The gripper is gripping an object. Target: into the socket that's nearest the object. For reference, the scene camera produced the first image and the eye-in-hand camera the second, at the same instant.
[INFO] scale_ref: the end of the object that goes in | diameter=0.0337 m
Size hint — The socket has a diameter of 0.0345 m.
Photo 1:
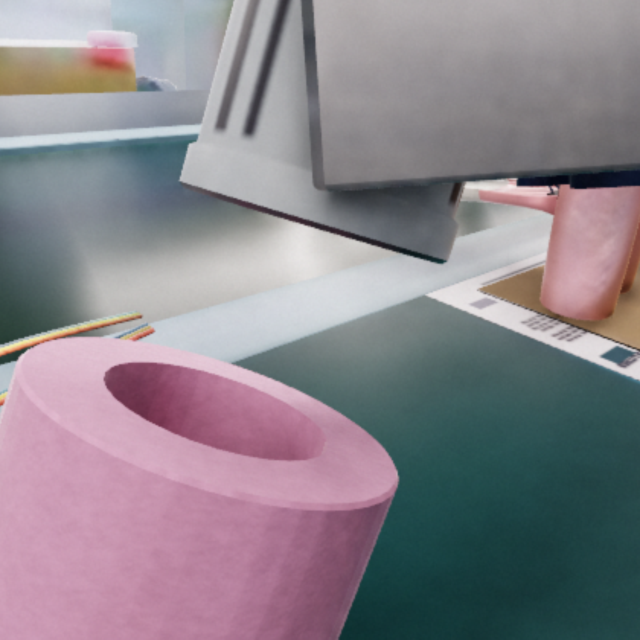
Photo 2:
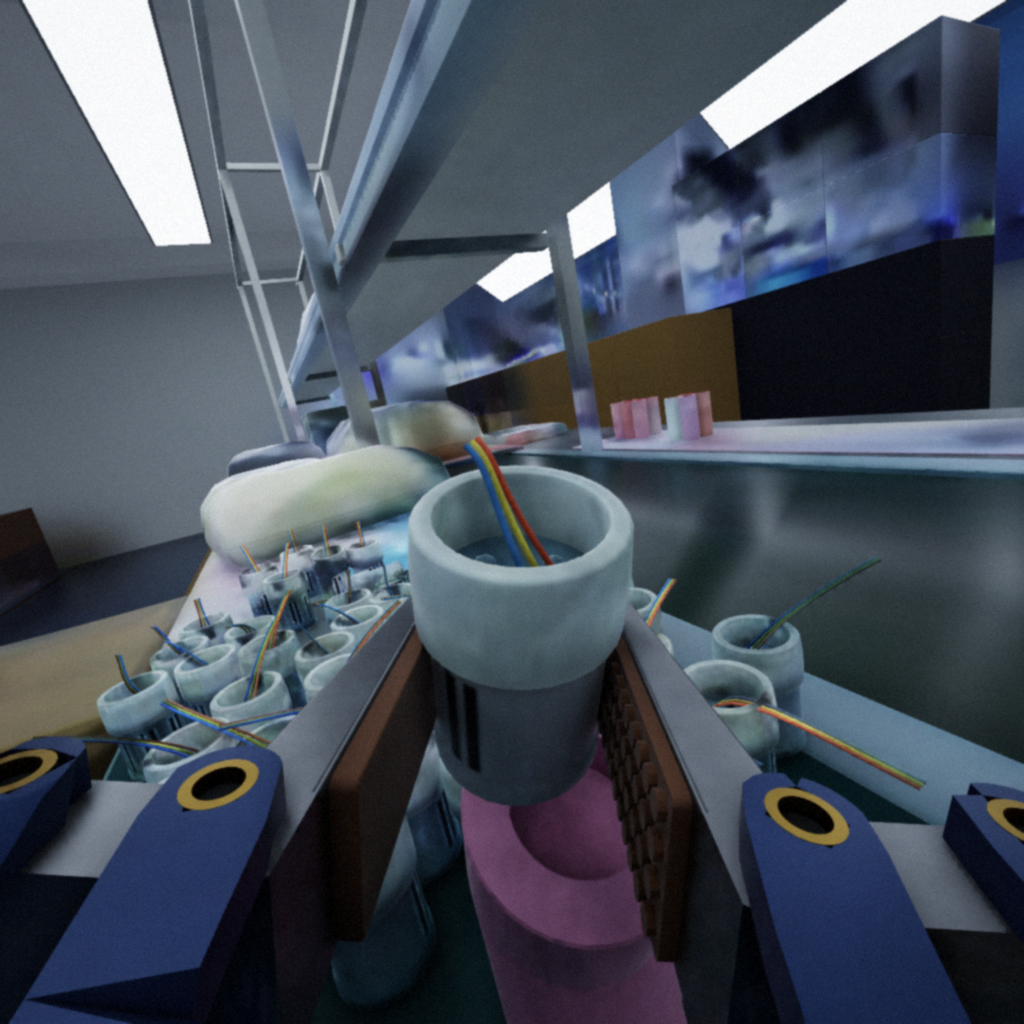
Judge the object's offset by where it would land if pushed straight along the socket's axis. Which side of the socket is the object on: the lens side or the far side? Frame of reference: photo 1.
the lens side
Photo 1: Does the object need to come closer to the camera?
No.
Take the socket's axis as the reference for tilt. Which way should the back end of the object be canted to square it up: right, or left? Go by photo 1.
It should be canted right.
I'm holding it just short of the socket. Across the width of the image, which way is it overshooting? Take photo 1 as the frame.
To the right.
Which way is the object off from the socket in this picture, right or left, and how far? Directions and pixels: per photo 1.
Right, 4 mm
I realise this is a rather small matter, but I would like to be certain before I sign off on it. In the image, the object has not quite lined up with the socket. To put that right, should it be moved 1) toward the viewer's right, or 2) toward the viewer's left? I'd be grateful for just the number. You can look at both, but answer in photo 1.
2
